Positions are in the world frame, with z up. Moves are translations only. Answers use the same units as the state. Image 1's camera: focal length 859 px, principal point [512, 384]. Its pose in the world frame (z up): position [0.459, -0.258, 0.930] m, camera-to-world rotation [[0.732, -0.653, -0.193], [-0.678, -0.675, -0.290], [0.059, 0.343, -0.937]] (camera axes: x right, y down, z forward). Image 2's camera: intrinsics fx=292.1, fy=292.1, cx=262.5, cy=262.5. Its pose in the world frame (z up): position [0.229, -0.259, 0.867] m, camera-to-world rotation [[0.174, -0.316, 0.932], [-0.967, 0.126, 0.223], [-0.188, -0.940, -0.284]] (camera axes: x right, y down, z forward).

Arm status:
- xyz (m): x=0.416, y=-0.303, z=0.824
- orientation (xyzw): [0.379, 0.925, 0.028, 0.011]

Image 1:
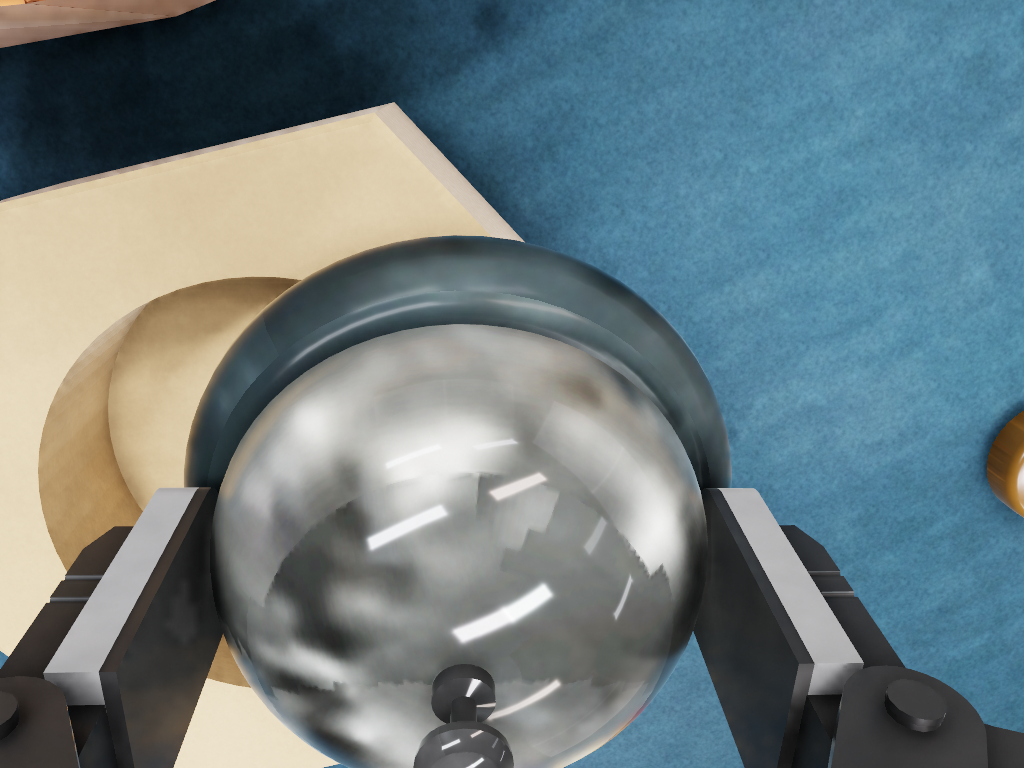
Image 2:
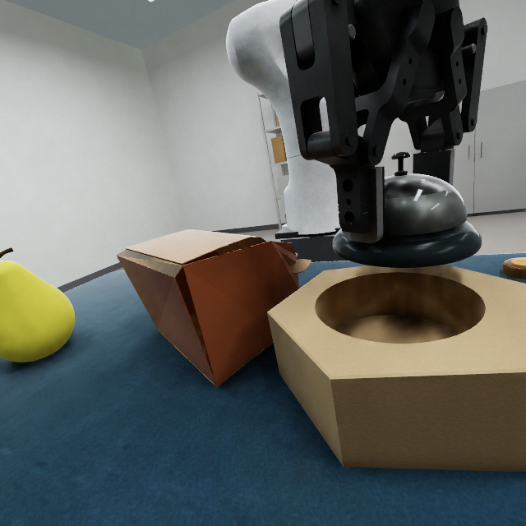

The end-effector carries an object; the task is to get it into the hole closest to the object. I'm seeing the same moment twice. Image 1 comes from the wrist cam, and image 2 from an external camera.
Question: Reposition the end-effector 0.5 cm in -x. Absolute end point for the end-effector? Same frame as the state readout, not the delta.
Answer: x=0.411, y=-0.303, z=0.824
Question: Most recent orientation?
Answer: [0.379, 0.925, 0.028, 0.011]
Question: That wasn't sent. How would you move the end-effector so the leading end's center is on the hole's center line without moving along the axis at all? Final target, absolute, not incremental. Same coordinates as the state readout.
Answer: x=0.383, y=-0.289, z=0.824
